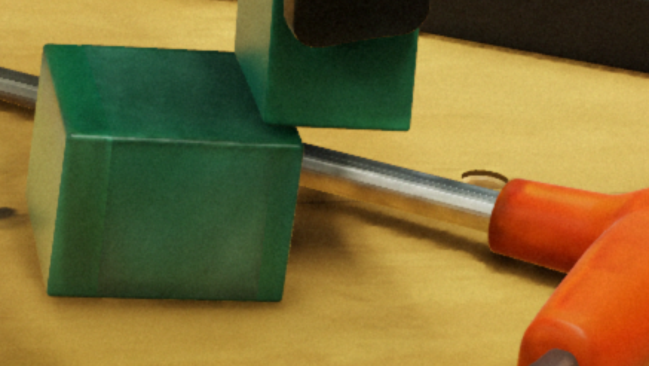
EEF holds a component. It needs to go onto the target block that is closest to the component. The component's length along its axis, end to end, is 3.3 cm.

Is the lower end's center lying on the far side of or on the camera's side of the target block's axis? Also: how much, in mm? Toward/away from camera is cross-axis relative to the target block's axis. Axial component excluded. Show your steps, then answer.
Lower end at (319,92), target block at (171,90)
Gap along the axis ≈ 0.4 mm
Pushed straight on, it lands at (319,95)
Its miss has a component of 11.3 px away from the camera
Scale that way ≈ 2.27 px/mm
Offset = 11.3 / 2.27 = 5.0 mm
Final answer: 5.0 mm to the far side
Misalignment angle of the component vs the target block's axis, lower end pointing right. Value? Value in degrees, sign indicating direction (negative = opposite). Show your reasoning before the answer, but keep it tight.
Lower end at (319,92)
10 mm back along its center line: (327,33)
If it were straight, that would be at (326,33)
The difference has a component of 0.6 px right
At about 6.31 px/mm, that's 0.6 / 6.31 = 0.1 mm
Its tail end leans asin(0.1 / 10) = 1° that way, so its lower end points left
Final answer: -1
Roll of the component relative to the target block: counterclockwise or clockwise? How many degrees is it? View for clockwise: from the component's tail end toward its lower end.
1° counterclockwise
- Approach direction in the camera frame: [-0.11, 0.92, 0.37]
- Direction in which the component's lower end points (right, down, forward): [-0.12, 0.92, 0.37]
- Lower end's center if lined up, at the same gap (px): (171,88)
